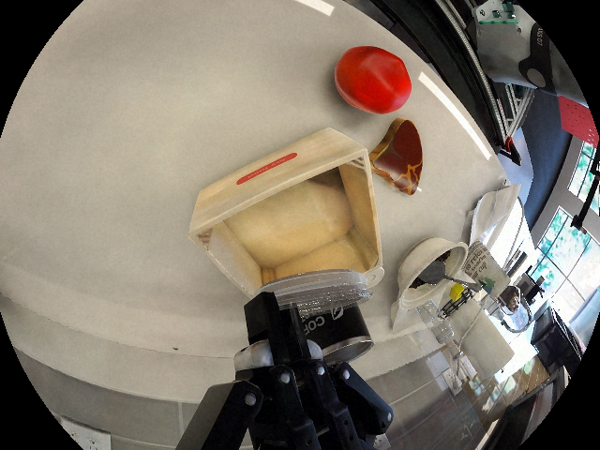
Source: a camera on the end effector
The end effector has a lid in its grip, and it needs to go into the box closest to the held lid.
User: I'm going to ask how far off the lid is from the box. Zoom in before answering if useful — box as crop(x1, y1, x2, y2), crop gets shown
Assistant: crop(80, 60, 410, 390)
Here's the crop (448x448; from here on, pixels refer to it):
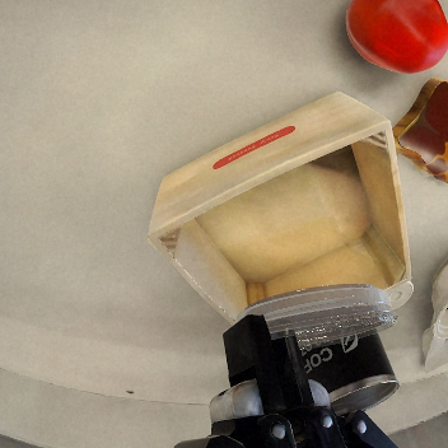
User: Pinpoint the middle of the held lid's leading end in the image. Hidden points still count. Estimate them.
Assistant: (311, 306)
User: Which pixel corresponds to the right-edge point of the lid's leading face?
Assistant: (378, 292)
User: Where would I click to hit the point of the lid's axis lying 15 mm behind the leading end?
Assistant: (316, 335)
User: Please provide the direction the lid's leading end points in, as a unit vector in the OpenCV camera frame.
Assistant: [-0.15, -0.86, 0.48]
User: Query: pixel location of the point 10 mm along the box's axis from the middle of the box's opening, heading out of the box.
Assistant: (313, 275)
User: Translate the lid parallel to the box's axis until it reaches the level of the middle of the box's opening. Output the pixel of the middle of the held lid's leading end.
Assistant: (294, 261)
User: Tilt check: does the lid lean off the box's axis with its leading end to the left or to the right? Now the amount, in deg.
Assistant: Right, 11°
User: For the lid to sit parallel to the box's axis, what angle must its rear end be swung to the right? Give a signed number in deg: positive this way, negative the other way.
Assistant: 11
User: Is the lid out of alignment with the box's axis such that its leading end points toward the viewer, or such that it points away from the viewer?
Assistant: Toward
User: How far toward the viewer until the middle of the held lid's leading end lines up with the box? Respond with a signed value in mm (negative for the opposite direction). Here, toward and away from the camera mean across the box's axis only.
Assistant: -7
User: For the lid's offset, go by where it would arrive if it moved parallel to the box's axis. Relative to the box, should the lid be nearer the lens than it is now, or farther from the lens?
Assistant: Farther
